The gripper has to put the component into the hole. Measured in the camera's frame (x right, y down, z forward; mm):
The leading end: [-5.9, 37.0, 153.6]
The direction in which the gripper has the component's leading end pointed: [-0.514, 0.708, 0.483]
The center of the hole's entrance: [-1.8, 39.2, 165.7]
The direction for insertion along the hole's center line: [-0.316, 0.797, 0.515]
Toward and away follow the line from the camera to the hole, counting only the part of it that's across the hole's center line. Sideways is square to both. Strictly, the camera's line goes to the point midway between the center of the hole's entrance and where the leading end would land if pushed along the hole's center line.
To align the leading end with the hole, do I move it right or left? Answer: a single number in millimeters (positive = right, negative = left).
+3.8
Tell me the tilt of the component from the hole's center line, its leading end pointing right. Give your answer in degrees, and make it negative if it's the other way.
-12
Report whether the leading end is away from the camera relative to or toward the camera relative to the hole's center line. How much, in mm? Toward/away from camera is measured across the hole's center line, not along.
Toward, 10.5 mm
